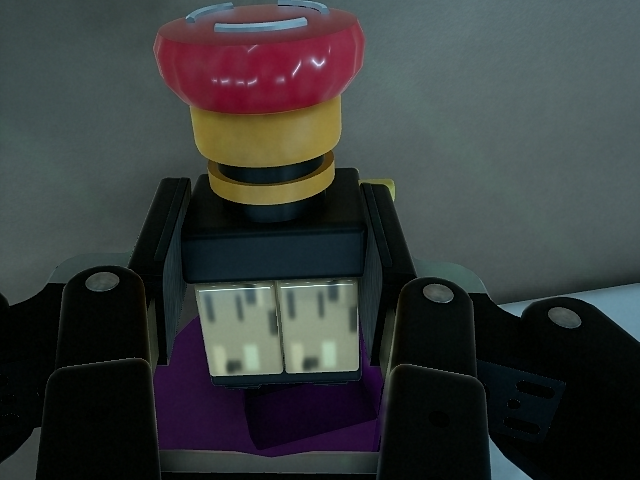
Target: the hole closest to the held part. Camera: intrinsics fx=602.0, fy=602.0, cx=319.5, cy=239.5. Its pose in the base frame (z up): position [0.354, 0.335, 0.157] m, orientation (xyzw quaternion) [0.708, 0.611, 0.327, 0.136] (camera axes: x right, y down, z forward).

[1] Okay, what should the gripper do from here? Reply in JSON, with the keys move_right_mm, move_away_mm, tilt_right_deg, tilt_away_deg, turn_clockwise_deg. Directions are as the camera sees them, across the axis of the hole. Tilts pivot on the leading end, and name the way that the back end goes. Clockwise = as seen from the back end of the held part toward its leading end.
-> {"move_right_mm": 5.1, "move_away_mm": 0.0, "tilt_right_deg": -1, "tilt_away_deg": -9, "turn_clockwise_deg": -15}
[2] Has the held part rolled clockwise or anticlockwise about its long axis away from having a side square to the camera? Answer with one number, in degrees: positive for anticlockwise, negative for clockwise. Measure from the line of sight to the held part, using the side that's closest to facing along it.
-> -5
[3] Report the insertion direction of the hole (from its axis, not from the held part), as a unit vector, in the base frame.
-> [1.00, 0.00, 0.00]
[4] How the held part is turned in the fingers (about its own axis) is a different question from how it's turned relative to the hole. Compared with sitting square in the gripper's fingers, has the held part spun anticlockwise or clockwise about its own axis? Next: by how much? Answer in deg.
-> 3° clockwise
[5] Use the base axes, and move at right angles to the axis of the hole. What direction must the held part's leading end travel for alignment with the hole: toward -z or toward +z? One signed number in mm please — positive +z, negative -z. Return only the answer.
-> +1.0
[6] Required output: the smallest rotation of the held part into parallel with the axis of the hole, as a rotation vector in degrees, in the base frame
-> [0, 8, 2]
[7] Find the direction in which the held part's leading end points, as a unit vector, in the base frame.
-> [0.99, -0.04, 0.14]
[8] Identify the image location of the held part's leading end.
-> (288, 356)
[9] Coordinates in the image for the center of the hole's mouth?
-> (310, 385)
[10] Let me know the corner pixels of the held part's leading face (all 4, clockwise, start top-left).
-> (225, 330), (355, 325), (360, 386), (213, 391)
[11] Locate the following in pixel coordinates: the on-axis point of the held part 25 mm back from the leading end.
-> (281, 275)
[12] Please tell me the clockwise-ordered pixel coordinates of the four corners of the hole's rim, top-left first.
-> (233, 360), (358, 330), (396, 413), (253, 452)
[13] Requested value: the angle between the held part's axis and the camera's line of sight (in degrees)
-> 49
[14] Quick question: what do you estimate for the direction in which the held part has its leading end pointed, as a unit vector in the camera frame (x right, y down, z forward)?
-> [0.04, 0.86, 0.51]
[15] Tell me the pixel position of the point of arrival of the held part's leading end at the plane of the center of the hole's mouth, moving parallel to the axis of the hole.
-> (292, 388)
